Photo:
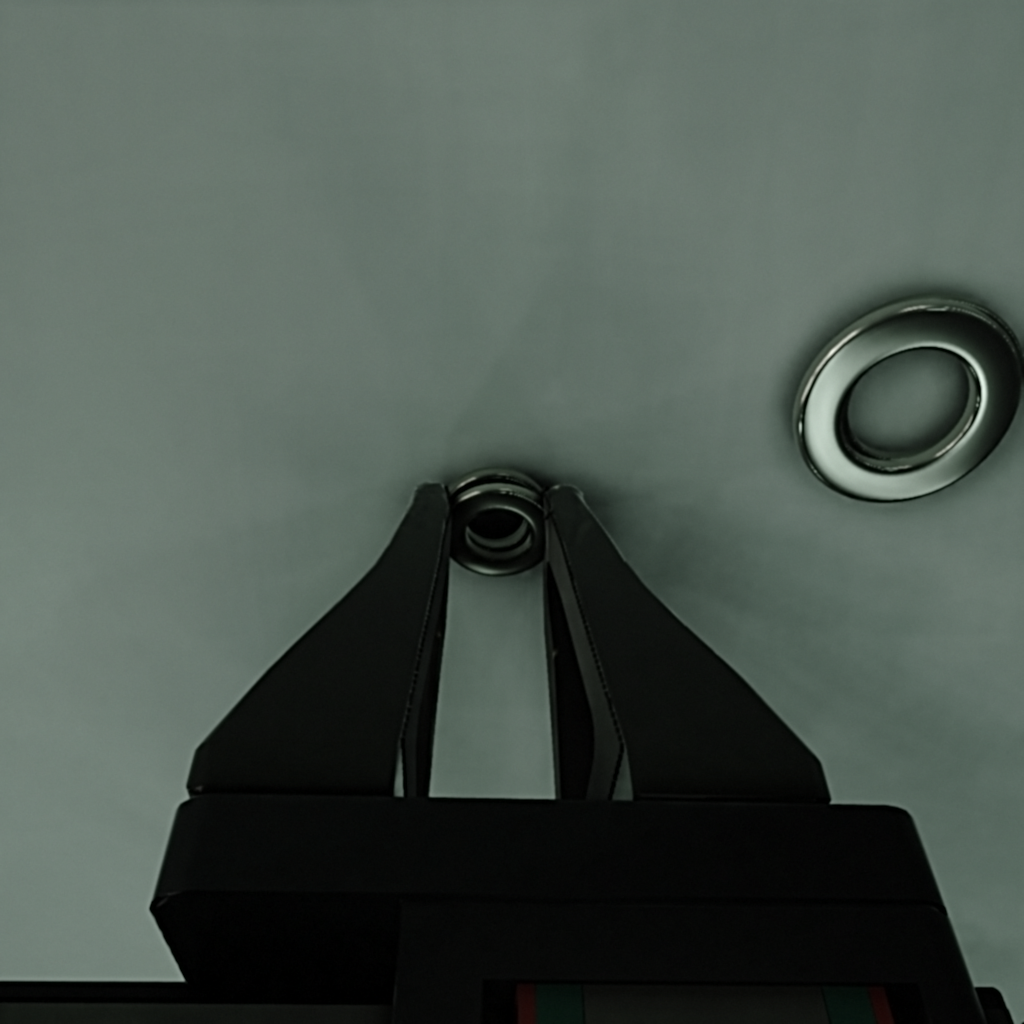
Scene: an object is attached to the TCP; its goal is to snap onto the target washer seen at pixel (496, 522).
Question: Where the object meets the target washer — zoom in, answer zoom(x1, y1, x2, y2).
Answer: zoom(360, 410, 590, 640)
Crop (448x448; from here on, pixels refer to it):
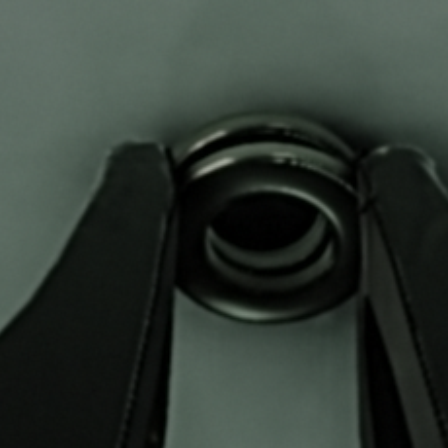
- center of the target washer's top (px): [265, 219]
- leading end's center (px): [269, 230]
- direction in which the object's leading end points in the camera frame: [-0.01, -0.64, 0.77]
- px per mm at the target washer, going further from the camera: 9.3
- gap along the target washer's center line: 4.4 mm
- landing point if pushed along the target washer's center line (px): [269, 202]

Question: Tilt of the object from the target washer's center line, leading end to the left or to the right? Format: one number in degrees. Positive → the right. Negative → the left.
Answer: 0

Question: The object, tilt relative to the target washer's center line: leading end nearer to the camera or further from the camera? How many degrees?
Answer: 7° nearer

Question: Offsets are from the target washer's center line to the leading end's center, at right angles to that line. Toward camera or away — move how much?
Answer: 1.9 mm away from the camera.

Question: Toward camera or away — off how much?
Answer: 1.9 mm toward the camera.

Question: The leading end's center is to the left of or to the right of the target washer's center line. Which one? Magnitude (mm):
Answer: 0.4 mm right

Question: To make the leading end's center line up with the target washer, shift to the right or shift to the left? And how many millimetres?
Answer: 0.4 mm left
